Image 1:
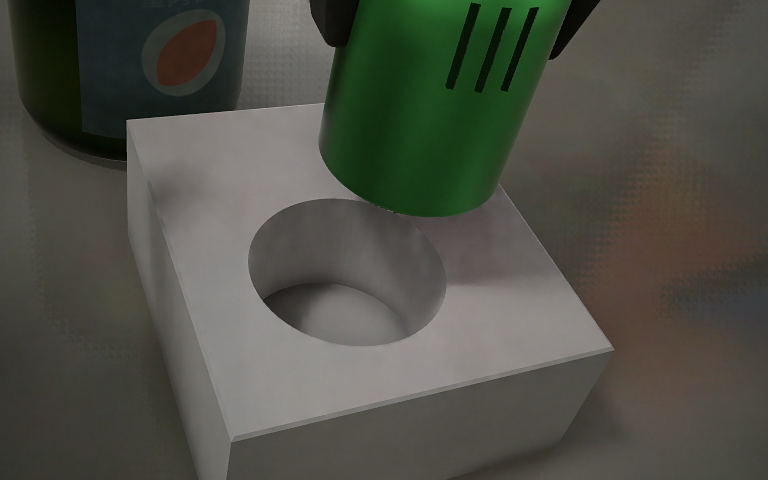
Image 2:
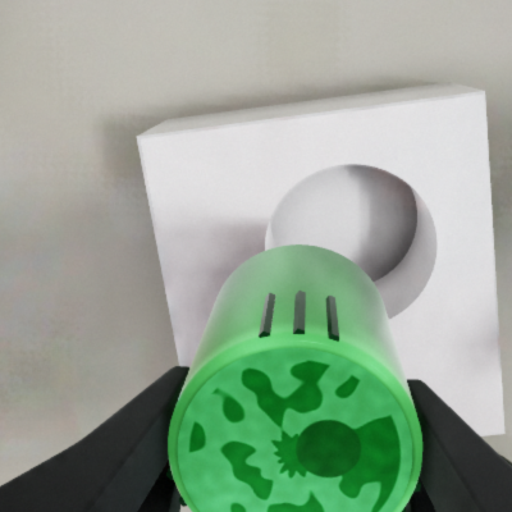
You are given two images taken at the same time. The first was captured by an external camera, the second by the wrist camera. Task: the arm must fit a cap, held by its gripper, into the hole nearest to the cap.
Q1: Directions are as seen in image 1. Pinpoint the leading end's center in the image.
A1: [409, 153]

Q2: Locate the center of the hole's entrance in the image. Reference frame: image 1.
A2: [349, 266]

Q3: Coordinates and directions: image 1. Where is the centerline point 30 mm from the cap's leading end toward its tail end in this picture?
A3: [448, 21]

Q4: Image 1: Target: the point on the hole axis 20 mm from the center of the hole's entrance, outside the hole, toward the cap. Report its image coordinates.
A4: [367, 192]

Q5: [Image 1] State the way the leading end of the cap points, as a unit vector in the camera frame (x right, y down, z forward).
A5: [-0.20, 0.70, 0.69]

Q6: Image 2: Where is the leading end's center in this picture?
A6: [299, 328]

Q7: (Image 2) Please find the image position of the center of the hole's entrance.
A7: [350, 249]

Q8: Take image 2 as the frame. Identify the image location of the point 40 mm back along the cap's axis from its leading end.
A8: [295, 436]

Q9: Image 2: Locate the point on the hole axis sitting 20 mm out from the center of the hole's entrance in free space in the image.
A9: [357, 278]

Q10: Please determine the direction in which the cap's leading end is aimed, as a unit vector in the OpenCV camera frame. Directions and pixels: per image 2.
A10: [0.03, -0.24, 0.97]

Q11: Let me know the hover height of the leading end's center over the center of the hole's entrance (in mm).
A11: 19 mm

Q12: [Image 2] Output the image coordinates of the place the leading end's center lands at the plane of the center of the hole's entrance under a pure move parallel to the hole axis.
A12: [299, 294]

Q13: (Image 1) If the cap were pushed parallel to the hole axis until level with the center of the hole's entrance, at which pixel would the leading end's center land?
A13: [390, 224]

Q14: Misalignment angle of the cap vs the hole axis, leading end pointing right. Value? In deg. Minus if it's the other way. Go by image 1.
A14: -1

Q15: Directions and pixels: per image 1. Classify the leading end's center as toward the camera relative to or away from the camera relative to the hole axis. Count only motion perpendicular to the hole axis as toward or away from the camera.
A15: Away

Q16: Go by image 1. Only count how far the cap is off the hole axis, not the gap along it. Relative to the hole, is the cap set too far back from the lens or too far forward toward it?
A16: Too far back from the lens, 15 mm.

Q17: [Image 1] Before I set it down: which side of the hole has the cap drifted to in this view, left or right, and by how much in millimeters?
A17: Right, 6 millimeters
